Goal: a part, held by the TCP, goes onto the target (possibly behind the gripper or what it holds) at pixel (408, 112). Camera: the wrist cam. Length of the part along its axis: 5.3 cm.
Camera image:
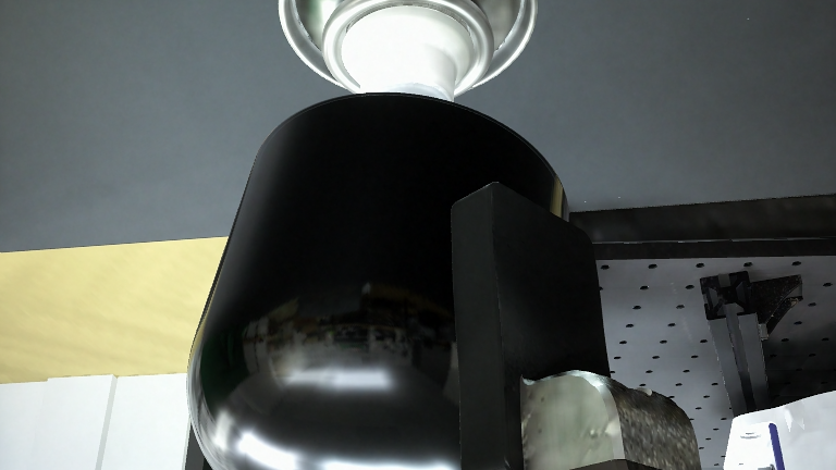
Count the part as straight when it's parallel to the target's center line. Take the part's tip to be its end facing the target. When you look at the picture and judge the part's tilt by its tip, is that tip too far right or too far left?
The tip is too far right.

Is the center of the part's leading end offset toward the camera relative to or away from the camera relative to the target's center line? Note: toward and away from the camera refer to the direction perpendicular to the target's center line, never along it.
toward

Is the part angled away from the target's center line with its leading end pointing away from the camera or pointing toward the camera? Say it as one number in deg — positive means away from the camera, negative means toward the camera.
8

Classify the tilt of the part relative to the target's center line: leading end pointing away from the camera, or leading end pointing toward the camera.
away

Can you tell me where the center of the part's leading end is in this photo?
(408, 211)

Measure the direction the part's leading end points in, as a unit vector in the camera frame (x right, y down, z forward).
[0.14, -0.77, 0.62]

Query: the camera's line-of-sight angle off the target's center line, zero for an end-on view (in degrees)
51 deg

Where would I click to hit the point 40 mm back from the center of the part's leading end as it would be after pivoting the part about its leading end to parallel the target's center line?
(407, 447)

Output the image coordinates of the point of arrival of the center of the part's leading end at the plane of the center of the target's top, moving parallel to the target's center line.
(408, 106)
